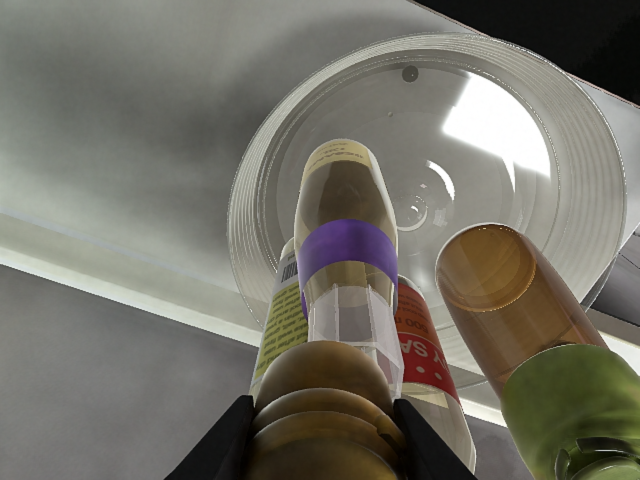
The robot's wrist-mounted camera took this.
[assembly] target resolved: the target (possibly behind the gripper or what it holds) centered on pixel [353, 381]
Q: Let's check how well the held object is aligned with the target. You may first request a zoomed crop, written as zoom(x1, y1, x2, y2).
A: zoom(200, 200, 480, 480)
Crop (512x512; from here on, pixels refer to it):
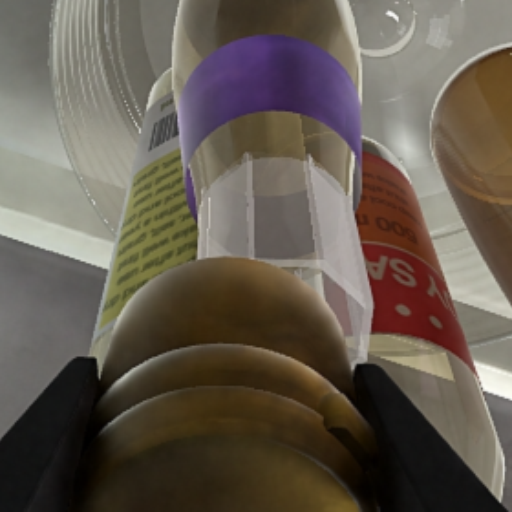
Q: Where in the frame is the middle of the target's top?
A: [281, 331]
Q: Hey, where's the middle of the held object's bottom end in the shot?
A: [227, 359]
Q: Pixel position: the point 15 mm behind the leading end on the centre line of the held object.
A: [225, 434]
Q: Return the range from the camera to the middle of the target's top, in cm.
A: 12.9 cm
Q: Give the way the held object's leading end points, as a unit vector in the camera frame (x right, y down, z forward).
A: [0.03, -0.29, 0.96]
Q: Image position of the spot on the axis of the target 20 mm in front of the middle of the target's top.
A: [288, 441]
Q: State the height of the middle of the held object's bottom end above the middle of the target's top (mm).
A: 6.7
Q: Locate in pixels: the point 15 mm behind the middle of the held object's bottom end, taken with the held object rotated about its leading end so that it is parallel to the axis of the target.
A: [225, 447]
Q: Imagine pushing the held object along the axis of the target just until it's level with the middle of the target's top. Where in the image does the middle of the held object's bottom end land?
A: [228, 326]
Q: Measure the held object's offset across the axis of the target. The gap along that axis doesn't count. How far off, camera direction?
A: 1.0 mm too close to the camera.
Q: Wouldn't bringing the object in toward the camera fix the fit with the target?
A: No
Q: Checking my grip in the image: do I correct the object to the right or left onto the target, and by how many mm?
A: Right, 7.9 mm
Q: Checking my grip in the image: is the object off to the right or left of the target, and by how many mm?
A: Left, 7.9 mm
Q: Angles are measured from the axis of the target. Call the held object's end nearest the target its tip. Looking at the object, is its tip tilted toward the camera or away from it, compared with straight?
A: away
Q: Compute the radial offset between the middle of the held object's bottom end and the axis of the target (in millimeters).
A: 8.0
